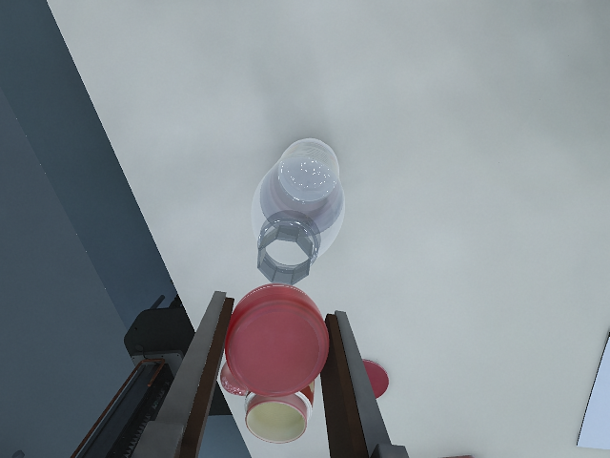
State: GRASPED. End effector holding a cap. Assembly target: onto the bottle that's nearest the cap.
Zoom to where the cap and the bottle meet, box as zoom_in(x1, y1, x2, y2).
zoom_in(150, 180, 370, 400)
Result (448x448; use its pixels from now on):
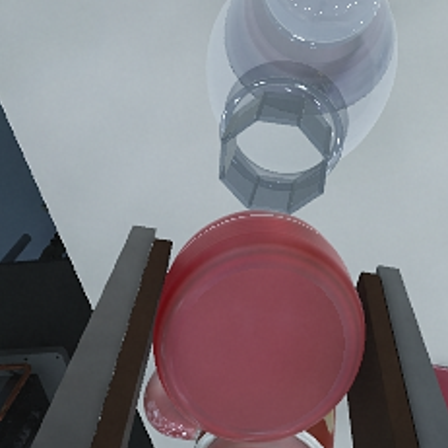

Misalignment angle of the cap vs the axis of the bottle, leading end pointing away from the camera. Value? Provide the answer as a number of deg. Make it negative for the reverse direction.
21.1

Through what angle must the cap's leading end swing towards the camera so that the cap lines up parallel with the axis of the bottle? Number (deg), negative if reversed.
21.1

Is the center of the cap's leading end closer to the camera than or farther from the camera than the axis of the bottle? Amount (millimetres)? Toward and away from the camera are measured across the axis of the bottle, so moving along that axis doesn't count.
2 mm farther

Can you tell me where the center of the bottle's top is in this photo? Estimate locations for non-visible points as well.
(273, 167)

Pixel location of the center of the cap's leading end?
(256, 299)

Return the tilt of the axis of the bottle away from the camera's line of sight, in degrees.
30.4

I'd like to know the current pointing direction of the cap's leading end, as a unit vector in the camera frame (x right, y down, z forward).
[-0.14, -0.08, 0.99]

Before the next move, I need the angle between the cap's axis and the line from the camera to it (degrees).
22.3

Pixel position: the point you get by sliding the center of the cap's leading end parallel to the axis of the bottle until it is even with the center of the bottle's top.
(285, 177)

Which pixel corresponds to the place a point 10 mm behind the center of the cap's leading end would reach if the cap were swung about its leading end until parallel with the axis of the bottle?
(246, 343)

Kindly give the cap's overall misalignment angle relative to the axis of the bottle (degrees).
22.2
